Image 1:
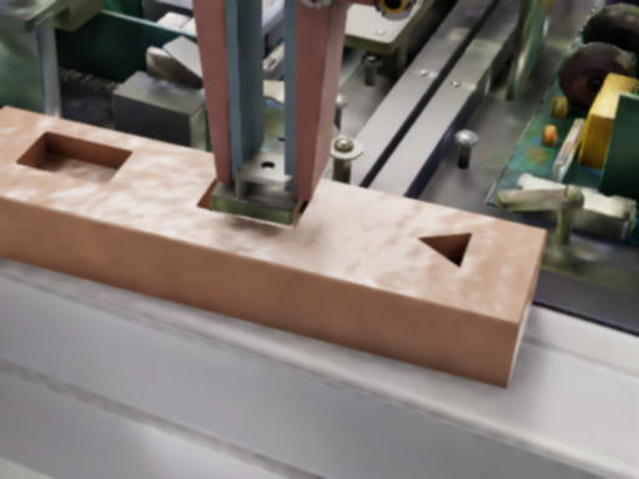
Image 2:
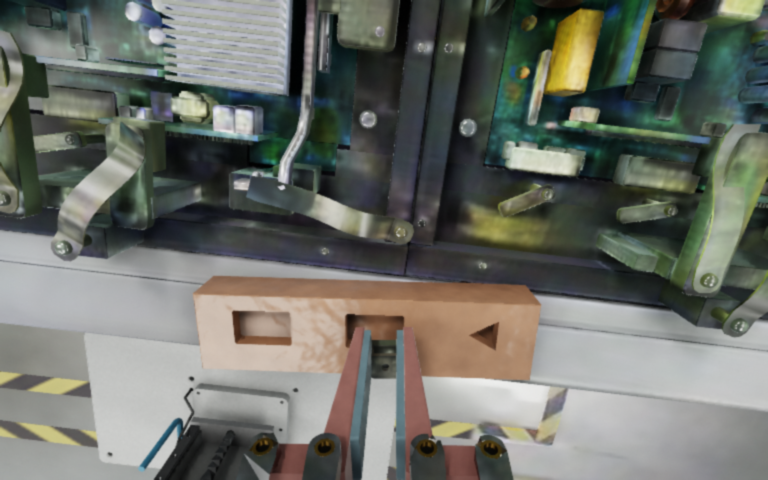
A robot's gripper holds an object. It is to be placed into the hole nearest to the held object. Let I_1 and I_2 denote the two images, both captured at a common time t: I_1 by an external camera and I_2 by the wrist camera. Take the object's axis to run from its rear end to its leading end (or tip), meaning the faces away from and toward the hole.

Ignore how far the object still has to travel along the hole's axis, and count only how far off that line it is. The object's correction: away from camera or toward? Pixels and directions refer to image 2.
Toward the camera.
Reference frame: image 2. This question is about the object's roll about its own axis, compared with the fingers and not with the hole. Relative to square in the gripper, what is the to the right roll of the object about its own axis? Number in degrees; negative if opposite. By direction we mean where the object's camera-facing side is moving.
-1
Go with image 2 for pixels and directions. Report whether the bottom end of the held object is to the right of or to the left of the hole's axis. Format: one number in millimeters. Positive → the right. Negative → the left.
3.8
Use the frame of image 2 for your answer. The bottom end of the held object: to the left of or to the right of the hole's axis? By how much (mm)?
Right, 3.8 mm
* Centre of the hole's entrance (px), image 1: [255, 199]
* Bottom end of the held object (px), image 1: [257, 204]
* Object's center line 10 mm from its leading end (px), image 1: [257, 174]
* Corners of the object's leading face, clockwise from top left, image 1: [224, 184], [304, 199], [291, 225], [209, 209]
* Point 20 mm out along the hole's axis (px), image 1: [256, 140]
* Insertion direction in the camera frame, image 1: [-0.05, 0.79, 0.61]
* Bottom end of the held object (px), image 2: [380, 351]
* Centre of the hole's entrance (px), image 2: [374, 332]
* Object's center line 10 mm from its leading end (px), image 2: [379, 363]
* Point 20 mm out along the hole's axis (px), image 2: [372, 354]
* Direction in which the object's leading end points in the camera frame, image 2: [0.03, -0.28, 0.96]
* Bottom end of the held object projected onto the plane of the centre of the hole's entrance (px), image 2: [381, 346]
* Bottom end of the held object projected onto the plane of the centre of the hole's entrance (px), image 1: [257, 218]
